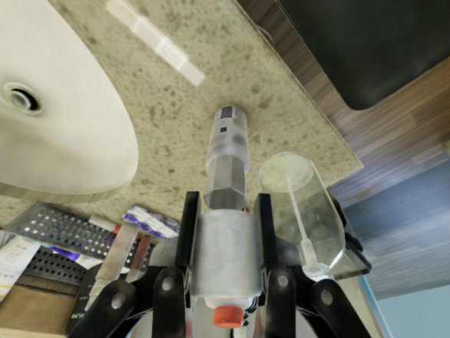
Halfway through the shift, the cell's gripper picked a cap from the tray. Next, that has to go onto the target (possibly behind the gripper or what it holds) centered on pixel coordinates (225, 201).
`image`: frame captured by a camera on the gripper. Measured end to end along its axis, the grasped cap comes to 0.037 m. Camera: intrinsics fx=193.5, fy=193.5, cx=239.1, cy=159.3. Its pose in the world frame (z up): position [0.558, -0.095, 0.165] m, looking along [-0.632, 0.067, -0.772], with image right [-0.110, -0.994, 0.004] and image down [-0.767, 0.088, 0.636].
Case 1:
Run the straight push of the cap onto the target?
Not yet. Tilt the cap's rear end 13.0° toward the camera, pivoting on its leading end. Shift the cap 1.8 mm left and 6.4 mm away from the camera. Then slide it straight on.
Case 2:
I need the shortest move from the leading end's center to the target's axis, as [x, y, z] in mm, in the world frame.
[-6.0, 3.0, 0.0]
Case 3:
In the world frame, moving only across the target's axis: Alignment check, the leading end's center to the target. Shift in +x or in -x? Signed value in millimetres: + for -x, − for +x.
6.0
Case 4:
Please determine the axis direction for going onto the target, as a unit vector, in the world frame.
[0.00, 0.00, -1.00]
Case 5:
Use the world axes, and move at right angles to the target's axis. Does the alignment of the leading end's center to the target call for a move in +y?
Yes
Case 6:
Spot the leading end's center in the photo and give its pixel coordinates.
[227, 219]
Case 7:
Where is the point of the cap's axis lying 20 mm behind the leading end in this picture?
[226, 257]
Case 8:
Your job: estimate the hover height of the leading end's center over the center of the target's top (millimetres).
18.4
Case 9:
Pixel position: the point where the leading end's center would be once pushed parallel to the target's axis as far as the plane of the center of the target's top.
[228, 195]
